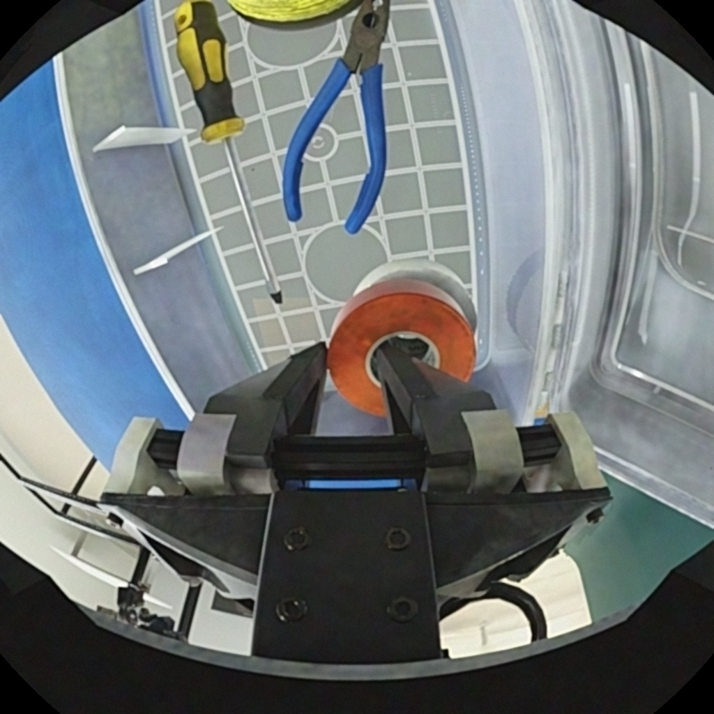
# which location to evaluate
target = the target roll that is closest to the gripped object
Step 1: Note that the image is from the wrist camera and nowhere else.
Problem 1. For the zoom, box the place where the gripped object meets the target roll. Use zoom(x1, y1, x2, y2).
zoom(250, 200, 540, 490)
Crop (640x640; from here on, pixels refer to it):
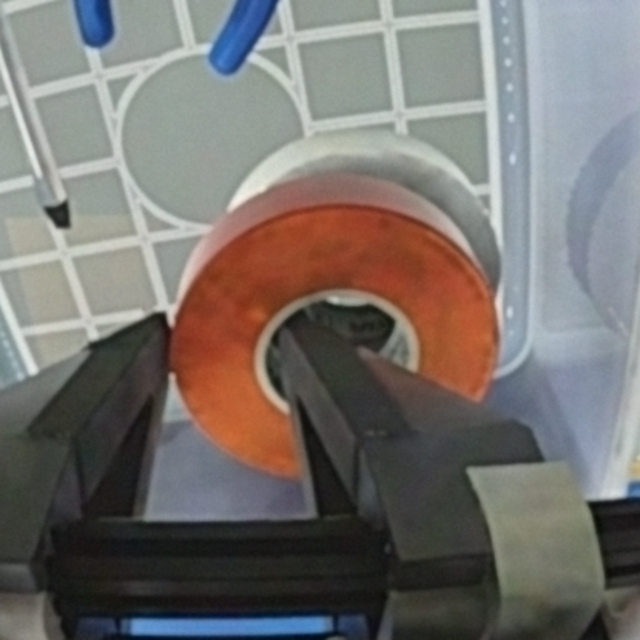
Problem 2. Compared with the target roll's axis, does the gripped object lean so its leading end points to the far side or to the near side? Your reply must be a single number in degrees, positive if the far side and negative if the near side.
1
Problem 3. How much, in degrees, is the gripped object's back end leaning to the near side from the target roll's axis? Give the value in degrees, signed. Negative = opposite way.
1
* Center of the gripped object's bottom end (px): (331, 317)
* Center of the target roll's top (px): (361, 287)
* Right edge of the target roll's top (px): (504, 265)
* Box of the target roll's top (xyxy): [215, 151, 503, 398]
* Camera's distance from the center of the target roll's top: 17.9 cm
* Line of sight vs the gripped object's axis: 32°
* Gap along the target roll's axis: 11.3 mm
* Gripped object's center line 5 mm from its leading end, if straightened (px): (332, 328)
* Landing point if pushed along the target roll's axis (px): (328, 293)
